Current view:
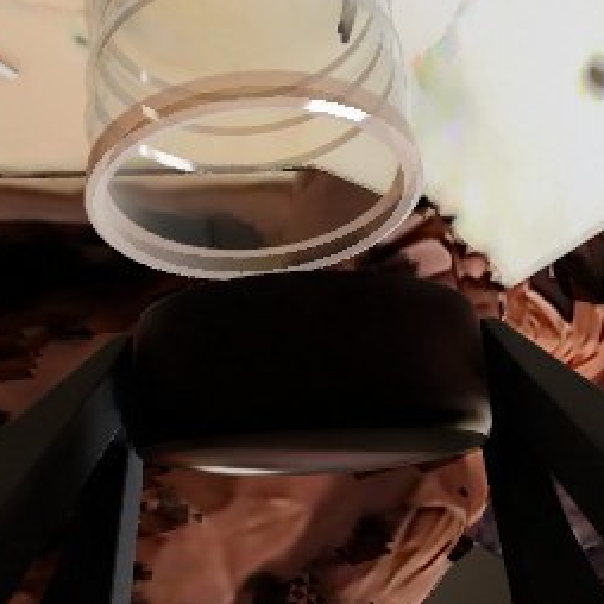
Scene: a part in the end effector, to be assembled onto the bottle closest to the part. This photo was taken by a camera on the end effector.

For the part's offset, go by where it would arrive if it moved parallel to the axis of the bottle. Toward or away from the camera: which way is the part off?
Away from the camera

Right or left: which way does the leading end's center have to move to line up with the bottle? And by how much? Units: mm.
left, 5.3 mm

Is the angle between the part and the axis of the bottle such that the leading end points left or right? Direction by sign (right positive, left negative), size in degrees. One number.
4

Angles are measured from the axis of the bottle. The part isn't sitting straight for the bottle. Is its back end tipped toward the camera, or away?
Away
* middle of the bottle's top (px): (256, 209)
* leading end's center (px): (306, 331)
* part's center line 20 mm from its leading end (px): (312, 456)
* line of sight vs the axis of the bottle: 59°
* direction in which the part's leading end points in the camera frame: [-0.05, -0.85, 0.52]
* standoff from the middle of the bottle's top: 9.5 mm
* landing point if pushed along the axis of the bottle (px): (300, 277)
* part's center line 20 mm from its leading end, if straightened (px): (322, 454)
